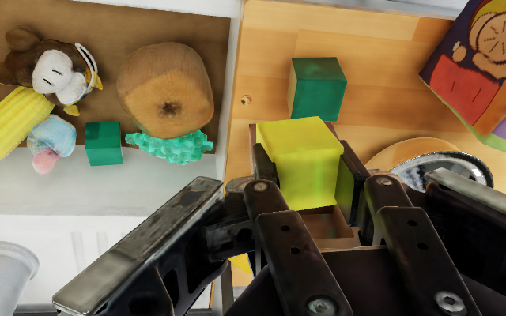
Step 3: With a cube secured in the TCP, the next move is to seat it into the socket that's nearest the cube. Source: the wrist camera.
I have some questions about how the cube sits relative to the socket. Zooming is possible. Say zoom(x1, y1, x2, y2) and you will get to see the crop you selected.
zoom(180, 80, 410, 310)
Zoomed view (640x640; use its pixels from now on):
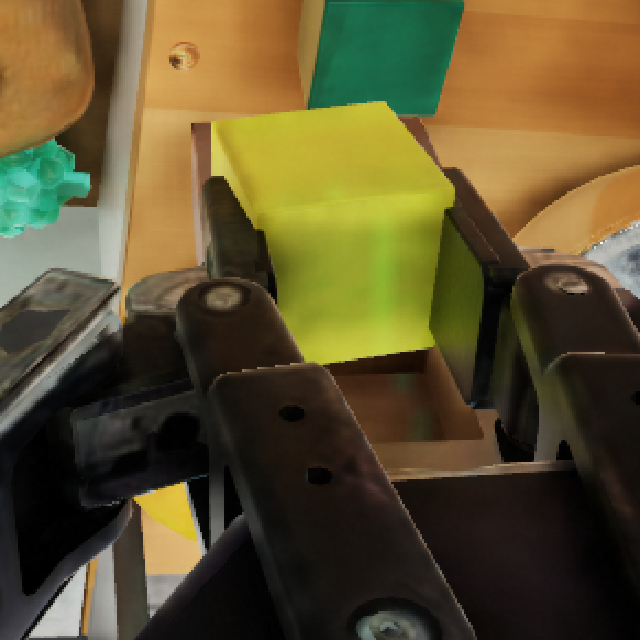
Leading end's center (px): [318, 307]
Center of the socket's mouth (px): [360, 370]
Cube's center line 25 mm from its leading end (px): [325, 177]
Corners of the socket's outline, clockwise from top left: [251, 311], [435, 304], [485, 439], [271, 447]
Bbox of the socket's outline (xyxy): [251, 304, 485, 447]
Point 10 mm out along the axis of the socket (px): [365, 326]
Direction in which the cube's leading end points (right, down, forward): [0.02, 0.84, 0.54]
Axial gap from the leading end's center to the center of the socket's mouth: 13.2 mm
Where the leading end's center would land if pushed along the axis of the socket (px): [313, 366]
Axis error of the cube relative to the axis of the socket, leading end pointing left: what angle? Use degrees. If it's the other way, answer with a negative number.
-1.4
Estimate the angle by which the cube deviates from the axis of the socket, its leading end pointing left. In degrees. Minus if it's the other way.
-1.4
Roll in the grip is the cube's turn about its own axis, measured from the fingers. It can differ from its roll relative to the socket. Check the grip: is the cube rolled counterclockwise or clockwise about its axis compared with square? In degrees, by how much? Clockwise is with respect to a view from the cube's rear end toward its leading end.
Counterclockwise, 8.8°
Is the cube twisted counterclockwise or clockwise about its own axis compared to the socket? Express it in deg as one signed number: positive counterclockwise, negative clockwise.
8.9
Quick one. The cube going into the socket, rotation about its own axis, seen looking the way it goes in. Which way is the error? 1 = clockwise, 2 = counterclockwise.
2
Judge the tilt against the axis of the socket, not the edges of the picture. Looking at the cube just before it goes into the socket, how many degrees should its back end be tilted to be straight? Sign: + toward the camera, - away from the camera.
+1.9°
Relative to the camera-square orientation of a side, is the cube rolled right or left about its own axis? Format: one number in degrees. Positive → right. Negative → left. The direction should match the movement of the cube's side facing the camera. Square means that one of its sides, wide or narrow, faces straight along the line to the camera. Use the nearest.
19.1
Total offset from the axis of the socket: 8.0 mm
